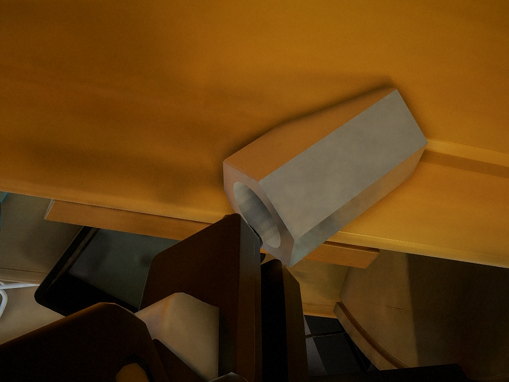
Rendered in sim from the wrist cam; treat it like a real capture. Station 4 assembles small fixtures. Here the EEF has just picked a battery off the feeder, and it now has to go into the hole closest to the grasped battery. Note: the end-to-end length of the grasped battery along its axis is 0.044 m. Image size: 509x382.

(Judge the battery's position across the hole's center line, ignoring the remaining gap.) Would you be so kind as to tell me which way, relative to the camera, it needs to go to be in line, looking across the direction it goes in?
Toward the camera
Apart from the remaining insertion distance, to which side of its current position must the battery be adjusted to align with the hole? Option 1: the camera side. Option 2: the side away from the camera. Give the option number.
1
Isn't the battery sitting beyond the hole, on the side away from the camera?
Yes
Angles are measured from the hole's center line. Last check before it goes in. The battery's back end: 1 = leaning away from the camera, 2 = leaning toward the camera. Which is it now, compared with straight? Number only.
2
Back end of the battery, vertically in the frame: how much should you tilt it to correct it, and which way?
17°, up
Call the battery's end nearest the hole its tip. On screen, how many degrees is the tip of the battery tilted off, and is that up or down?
17°, up
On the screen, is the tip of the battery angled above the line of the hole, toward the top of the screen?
Yes
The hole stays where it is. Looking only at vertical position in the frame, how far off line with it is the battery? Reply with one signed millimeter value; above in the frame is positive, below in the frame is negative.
-1.1 mm
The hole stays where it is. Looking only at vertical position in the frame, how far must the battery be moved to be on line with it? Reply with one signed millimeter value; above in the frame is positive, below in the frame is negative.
+1.1 mm
